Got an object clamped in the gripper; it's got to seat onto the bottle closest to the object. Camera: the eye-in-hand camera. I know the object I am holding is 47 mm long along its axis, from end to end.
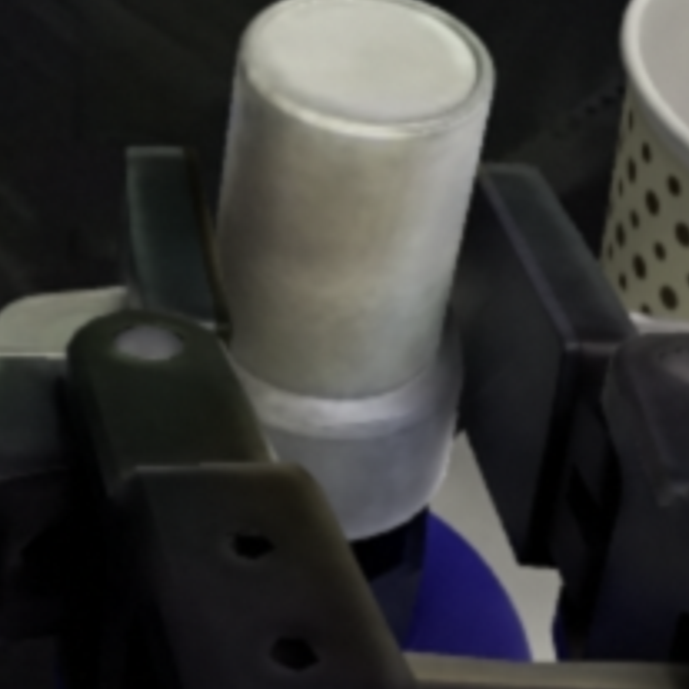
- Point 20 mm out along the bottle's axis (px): (338, 369)
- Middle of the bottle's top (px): (314, 511)
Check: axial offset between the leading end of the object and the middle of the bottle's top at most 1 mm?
No
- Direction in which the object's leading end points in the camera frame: [-0.01, 0.77, 0.64]
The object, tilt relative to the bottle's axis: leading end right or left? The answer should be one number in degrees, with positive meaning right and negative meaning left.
-0.9
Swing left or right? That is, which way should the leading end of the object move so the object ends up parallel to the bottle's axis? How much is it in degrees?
0.9° right
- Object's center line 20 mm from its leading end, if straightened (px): (324, 287)
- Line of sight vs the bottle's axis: 41.0°
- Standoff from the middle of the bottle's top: 3.2 mm
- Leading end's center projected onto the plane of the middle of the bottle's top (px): (299, 453)
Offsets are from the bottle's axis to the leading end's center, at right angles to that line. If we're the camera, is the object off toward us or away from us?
away from us
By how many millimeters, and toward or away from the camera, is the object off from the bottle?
7.3 mm away from the camera.
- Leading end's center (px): (302, 432)
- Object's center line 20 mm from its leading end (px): (327, 287)
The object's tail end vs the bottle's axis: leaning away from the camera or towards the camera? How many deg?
0.0°
